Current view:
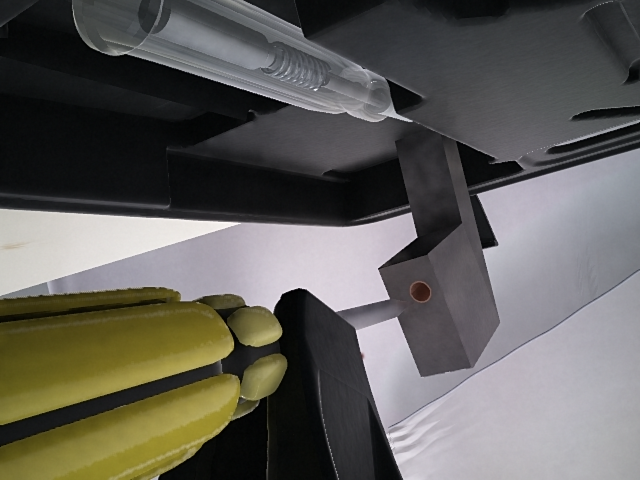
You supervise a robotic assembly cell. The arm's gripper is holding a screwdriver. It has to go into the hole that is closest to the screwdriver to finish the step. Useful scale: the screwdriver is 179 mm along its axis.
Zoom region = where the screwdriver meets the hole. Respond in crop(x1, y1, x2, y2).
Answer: crop(330, 260, 440, 370)
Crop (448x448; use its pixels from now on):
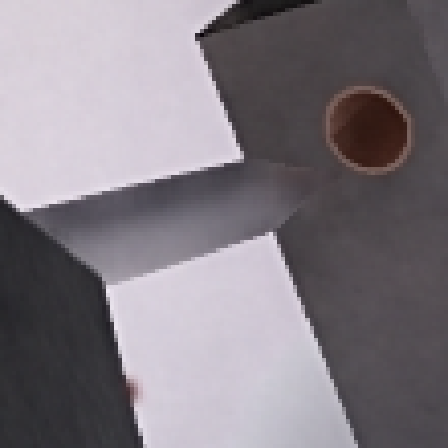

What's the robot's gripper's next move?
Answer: Tilt the screwdriver's rear end 3 deg to the left and 17 deg toward the bottom of the picture, pivoting on its leading end. Move the screwdriver 2 mm to the right and 2 mm toward the top of the picture. Then slide it straight in.

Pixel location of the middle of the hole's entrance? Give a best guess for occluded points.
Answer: (368, 130)

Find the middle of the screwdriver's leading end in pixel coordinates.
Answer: (304, 182)

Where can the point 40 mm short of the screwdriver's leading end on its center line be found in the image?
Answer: (105, 239)

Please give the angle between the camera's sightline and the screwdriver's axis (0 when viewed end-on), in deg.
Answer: 16 deg

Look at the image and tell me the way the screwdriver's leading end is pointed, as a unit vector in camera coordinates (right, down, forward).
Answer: [0.39, 0.01, 0.92]

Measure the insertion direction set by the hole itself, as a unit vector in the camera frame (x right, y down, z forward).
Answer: [0.46, -0.26, 0.85]

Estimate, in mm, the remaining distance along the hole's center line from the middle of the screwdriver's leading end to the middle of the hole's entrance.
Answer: 6 mm

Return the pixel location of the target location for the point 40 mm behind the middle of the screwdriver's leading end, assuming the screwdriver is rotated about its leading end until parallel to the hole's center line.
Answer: (54, 433)

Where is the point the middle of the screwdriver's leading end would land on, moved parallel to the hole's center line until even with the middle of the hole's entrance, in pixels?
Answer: (335, 152)
